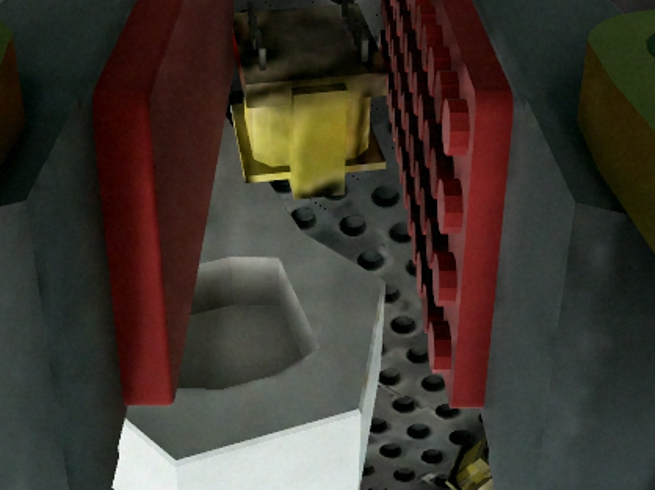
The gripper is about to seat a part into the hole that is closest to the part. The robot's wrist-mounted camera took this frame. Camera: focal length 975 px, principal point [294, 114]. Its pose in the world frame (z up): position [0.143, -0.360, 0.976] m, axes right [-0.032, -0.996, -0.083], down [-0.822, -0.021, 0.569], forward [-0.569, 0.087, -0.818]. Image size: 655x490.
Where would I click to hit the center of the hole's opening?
[226, 318]
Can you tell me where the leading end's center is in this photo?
[305, 148]
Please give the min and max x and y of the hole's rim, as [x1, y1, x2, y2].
[140, 256, 316, 389]
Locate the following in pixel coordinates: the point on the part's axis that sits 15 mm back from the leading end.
[305, 32]
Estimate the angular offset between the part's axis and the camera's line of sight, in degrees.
54 degrees
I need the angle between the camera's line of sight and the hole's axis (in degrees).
44 degrees
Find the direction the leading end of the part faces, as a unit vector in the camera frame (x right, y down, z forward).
[0.00, 0.83, 0.56]
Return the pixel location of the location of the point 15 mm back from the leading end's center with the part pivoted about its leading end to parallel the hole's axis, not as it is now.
[304, 33]
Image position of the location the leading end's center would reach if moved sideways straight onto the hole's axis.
[212, 123]
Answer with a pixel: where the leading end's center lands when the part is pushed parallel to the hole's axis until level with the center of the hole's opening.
[306, 345]
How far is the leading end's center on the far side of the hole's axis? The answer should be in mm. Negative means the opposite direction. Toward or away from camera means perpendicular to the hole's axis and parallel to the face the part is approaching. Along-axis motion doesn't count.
-5.6
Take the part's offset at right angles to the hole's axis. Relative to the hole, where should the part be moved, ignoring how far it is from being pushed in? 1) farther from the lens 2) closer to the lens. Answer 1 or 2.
1
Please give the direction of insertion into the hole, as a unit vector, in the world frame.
[-1.00, 0.02, 0.00]
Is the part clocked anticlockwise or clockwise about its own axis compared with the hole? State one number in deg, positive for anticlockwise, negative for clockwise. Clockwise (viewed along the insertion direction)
-9
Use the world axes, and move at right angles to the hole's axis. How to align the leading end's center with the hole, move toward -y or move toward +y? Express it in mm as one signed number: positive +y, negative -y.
11.2
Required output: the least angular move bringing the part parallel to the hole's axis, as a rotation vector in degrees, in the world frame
[0, 0, 0]
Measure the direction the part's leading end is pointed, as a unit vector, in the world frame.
[-1.00, 0.03, 0.01]
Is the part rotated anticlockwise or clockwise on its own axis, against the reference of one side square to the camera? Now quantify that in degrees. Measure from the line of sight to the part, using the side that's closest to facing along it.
Anticlockwise, 10 degrees
